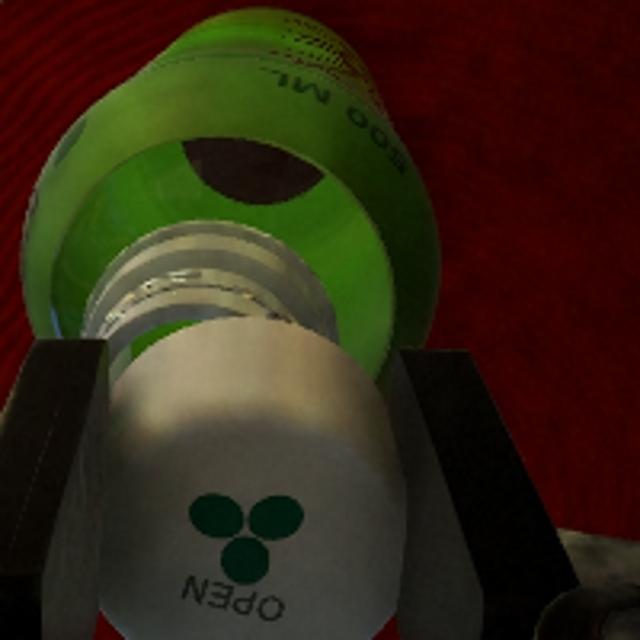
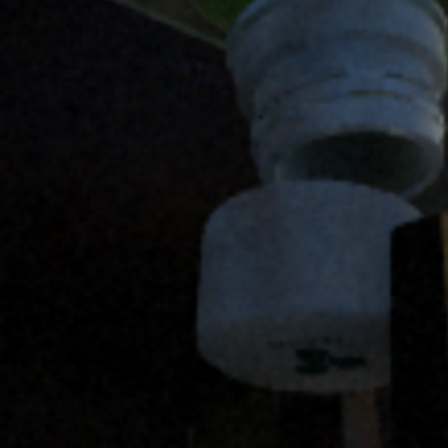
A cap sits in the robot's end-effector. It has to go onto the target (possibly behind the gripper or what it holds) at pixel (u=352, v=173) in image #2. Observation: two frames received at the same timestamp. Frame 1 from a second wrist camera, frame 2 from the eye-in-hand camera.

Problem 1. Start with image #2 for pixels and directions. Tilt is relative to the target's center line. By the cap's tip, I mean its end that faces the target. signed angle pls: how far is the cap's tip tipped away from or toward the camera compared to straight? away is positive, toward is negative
+4°

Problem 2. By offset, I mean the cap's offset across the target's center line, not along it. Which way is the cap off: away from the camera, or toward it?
away

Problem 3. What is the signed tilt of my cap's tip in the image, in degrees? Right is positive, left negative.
5°

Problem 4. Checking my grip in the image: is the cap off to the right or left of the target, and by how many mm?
Left, 5 mm
